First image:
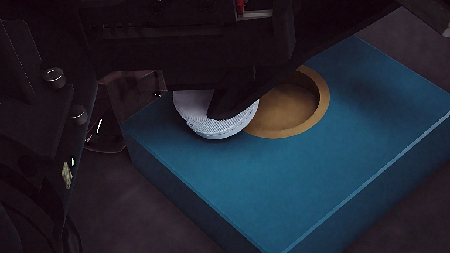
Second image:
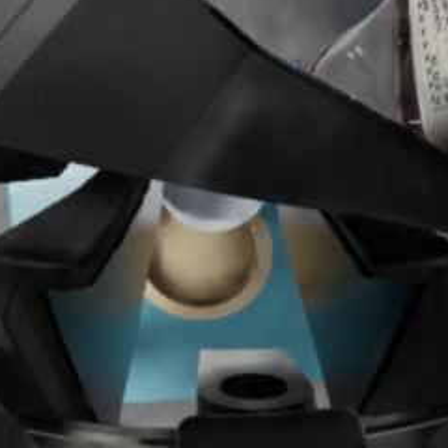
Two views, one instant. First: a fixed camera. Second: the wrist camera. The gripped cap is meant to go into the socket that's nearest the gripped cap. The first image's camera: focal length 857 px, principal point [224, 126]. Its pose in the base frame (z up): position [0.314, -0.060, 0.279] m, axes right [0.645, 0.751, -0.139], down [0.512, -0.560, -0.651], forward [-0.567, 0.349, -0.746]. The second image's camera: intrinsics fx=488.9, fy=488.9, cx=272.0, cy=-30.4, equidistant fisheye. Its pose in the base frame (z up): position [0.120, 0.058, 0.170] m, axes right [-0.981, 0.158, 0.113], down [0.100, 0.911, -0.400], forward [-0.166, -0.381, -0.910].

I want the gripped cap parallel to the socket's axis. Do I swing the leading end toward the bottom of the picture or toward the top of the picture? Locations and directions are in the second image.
up

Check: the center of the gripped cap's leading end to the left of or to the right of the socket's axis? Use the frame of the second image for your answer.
right

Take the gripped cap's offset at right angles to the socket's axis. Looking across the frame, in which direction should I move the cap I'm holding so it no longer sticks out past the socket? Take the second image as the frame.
To the left.

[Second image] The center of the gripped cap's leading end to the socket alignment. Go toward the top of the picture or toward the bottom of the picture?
down

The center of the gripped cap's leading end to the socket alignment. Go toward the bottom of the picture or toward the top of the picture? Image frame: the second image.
down
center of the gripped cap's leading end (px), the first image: [223, 105]
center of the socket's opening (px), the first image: [277, 98]
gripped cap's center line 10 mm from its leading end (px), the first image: [213, 92]
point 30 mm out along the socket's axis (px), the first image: [270, 44]
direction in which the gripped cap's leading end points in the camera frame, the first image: [0.38, 0.50, 0.78]
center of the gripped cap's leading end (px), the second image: [212, 177]
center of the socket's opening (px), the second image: [198, 252]
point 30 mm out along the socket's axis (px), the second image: [194, 273]
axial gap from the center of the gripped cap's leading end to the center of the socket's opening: 7.8 mm
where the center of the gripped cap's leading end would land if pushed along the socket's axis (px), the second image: [212, 177]
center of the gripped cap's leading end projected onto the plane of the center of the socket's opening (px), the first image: [225, 119]
